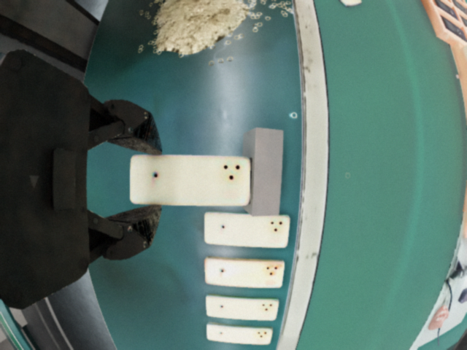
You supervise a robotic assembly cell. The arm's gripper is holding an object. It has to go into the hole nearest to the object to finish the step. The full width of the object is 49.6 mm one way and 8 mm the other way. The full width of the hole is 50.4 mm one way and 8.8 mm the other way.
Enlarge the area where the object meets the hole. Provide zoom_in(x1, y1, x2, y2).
zoom_in(100, 40, 330, 270)
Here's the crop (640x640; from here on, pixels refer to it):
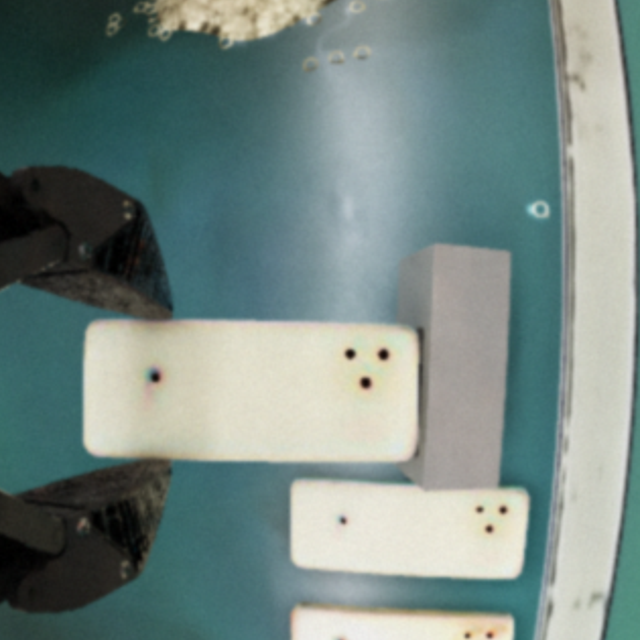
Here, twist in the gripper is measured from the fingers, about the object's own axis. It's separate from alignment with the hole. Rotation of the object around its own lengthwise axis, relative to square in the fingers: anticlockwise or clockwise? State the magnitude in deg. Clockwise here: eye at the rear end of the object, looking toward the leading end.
0 degrees
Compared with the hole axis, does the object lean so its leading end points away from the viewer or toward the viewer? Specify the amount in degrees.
4 degrees toward
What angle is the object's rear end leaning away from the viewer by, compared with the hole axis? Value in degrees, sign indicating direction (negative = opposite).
+4
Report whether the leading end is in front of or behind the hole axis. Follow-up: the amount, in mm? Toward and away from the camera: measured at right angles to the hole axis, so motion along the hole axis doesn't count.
Can't tell exactly from this view: somewhere between 10 mm in front and 1 mm behind. A closer look or another angle would help.
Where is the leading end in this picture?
(416, 393)
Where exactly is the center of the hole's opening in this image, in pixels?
(417, 393)
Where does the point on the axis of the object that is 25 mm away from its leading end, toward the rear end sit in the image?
(349, 392)
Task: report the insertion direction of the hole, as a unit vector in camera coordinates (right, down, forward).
[0.97, 0.02, 0.22]
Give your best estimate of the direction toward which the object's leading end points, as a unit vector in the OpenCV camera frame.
[0.99, 0.02, 0.16]
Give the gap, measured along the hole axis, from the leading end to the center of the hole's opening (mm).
3
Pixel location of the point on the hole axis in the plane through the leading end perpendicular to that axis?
(411, 393)
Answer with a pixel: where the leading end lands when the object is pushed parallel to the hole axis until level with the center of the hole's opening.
(423, 393)
